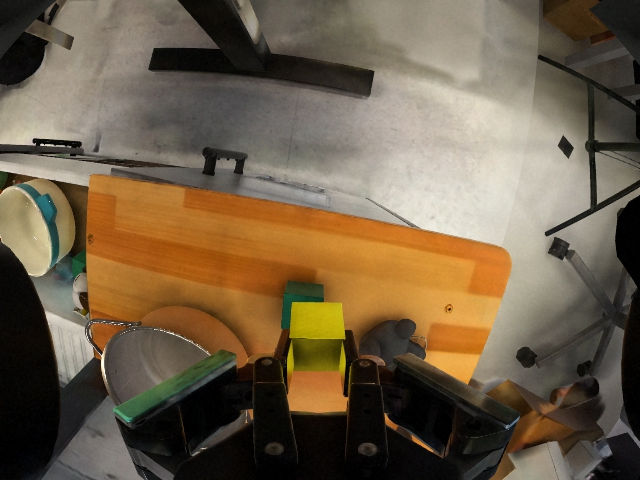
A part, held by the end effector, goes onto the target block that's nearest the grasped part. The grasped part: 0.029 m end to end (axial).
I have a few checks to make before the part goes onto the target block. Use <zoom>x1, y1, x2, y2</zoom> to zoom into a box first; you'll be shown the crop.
<zoom>220, 240, 390, 410</zoom>
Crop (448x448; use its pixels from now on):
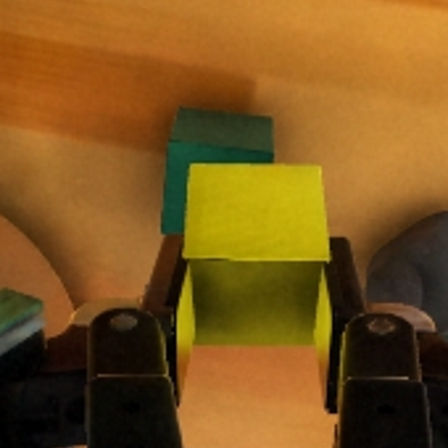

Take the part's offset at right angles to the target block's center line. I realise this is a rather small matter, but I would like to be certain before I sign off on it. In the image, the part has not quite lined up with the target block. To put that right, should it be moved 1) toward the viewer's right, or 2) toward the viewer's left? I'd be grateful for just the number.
2

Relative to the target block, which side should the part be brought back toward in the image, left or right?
Left

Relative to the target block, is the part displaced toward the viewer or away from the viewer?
Toward the viewer

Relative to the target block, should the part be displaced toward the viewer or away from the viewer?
Away from the viewer

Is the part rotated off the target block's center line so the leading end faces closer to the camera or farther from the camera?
Closer

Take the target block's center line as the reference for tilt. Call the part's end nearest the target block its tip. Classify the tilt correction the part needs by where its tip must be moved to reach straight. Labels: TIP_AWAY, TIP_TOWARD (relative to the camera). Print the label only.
TIP_AWAY

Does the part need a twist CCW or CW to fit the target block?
It needs a 5° twist CW.

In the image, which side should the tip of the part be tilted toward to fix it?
Right

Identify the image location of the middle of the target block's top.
(216, 195)

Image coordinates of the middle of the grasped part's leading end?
(253, 209)

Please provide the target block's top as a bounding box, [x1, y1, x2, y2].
[159, 139, 275, 246]

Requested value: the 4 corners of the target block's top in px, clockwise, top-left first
(167, 139), (275, 152), (262, 246), (159, 235)

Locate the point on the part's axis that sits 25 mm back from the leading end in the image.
(255, 291)

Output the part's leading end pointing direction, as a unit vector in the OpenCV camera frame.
[-0.02, -0.49, 0.87]

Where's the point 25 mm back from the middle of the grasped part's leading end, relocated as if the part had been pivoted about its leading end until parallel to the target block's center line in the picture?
(252, 263)
